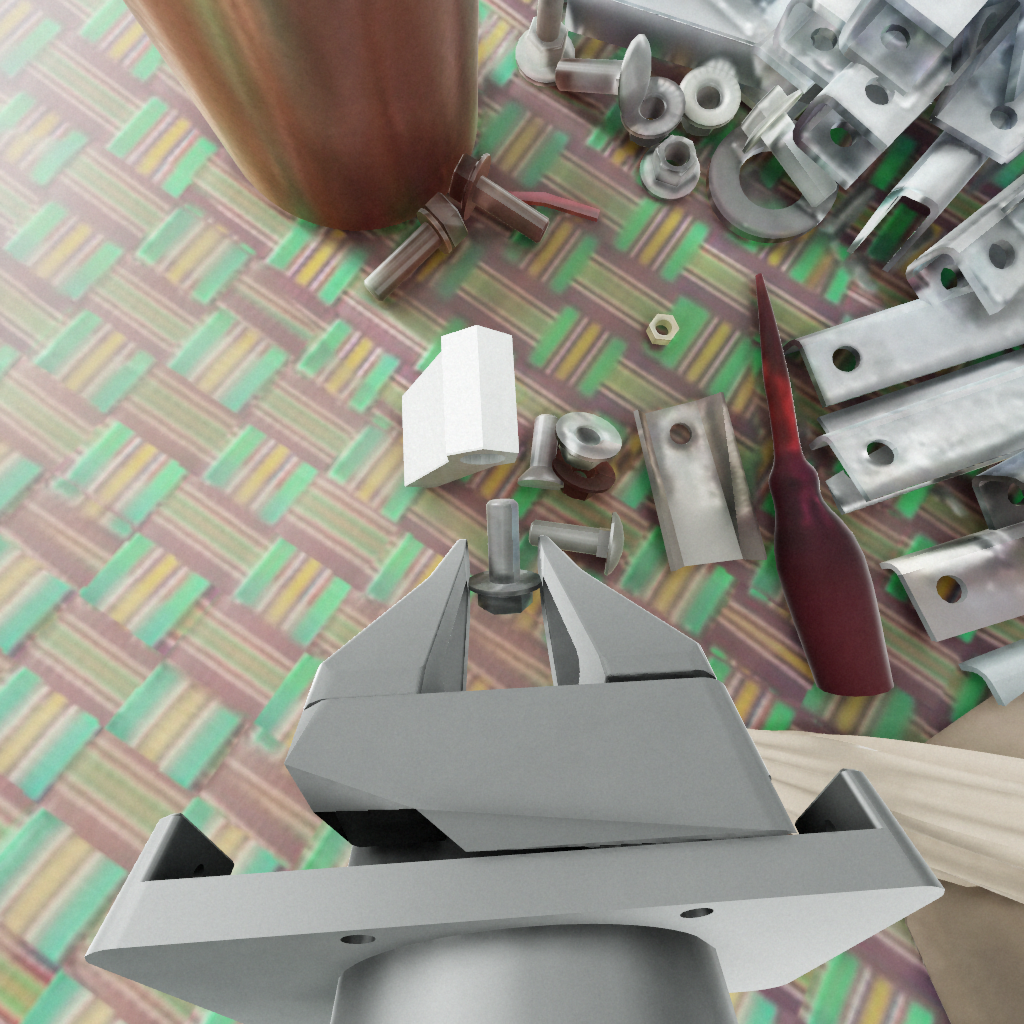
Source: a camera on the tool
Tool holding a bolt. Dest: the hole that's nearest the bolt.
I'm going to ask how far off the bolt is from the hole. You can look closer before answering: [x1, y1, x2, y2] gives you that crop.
[390, 400, 590, 600]
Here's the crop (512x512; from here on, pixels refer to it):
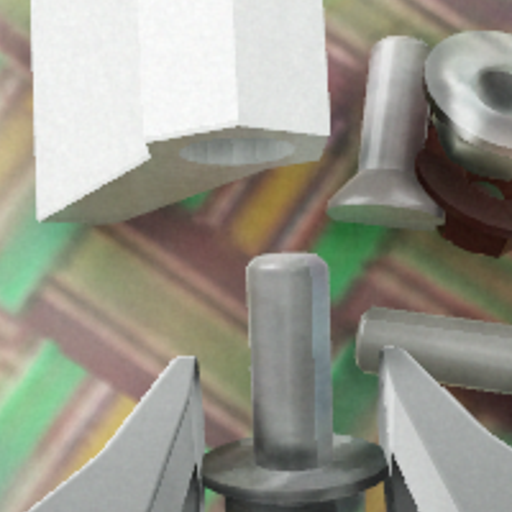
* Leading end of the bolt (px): [286, 256]
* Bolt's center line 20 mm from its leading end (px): [292, 410]
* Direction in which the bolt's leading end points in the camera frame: [-0.03, -0.99, -0.15]
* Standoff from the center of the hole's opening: 12.7 mm
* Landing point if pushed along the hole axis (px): [281, 158]
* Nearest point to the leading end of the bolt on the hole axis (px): [242, 253]
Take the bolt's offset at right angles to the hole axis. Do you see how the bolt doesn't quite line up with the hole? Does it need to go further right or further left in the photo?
It needs to go further left.
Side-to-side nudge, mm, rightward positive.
-5.5 mm
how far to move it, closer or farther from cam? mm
closer, 4.7 mm
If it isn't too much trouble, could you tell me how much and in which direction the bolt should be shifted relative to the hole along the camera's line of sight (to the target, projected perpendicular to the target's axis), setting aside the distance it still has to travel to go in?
4.7 mm toward the camera
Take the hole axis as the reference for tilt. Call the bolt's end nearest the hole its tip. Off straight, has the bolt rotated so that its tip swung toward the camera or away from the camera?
Toward the camera
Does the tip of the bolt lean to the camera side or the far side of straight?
It leans to the camera side, by 15°.
